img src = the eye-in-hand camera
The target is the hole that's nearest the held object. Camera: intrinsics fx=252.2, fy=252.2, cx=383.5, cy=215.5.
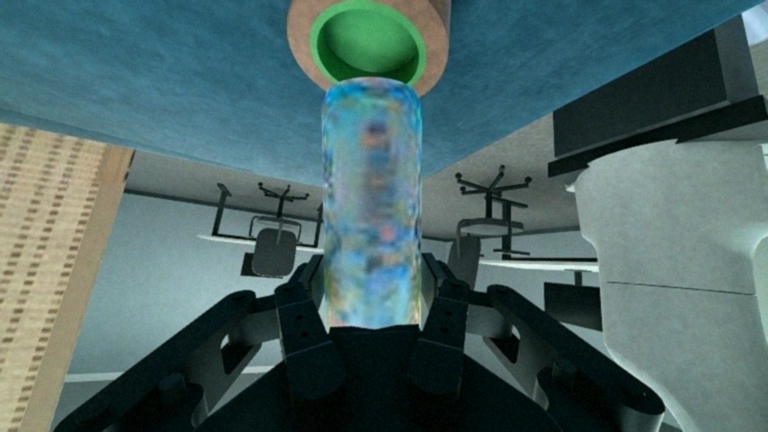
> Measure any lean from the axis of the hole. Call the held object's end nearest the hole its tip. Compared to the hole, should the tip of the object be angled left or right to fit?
Right.

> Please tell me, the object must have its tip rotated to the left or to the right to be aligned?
To the right.

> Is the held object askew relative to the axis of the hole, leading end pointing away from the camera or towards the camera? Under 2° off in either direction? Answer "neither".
towards

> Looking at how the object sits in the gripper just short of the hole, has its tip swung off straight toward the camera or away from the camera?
Its tip has swung 13.6° toward the camera.

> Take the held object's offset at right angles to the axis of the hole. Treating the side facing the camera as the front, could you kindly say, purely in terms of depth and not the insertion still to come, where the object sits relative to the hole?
In front of it
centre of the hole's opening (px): (368, 59)
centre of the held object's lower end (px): (372, 98)
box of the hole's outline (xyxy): [316, 8, 418, 93]
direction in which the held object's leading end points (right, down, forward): [0.00, -1.00, -0.05]
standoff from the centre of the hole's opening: 30.6 mm
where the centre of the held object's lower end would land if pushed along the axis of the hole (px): (377, 52)
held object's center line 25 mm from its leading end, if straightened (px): (367, 139)
